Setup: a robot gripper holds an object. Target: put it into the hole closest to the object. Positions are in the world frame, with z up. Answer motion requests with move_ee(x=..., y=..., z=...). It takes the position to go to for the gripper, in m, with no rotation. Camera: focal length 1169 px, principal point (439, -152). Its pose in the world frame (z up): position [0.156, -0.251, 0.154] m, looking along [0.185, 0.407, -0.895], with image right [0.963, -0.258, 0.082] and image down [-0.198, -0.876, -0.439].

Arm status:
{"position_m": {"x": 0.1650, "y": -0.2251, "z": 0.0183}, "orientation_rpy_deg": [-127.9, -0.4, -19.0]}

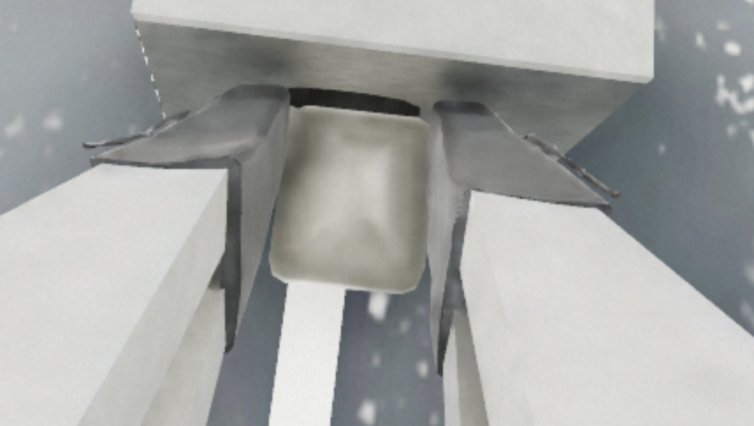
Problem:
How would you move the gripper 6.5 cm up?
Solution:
move_ee(x=0.1650, y=-0.2251, z=0.0833)
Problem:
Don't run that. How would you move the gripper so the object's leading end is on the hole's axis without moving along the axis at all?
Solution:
move_ee(x=0.1632, y=-0.2245, z=0.0181)
